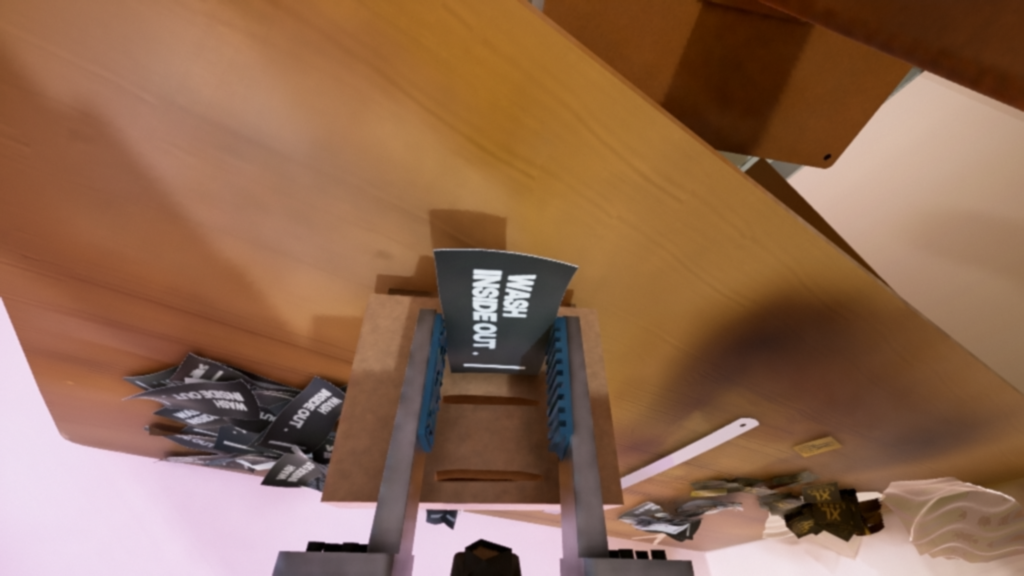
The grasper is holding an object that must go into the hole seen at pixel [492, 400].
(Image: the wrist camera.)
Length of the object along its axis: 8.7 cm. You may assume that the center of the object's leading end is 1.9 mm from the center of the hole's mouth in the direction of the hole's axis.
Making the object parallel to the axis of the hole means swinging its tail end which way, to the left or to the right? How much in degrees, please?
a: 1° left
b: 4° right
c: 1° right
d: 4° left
b
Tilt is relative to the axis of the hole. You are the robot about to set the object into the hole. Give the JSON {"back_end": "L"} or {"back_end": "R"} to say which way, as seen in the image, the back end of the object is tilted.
{"back_end": "L"}
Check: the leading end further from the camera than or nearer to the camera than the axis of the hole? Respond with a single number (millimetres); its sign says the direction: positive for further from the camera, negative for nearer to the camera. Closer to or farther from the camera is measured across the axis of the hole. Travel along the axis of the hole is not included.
11.4
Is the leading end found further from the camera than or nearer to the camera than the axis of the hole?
Further
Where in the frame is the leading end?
(494, 373)
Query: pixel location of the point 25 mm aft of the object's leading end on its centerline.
(496, 350)
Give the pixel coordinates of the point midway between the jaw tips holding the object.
(498, 330)
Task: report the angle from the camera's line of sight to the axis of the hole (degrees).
18
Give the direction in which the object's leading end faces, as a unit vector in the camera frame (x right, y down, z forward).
[-0.07, 0.56, 0.83]
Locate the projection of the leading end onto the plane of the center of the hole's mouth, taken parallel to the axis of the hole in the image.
(494, 375)
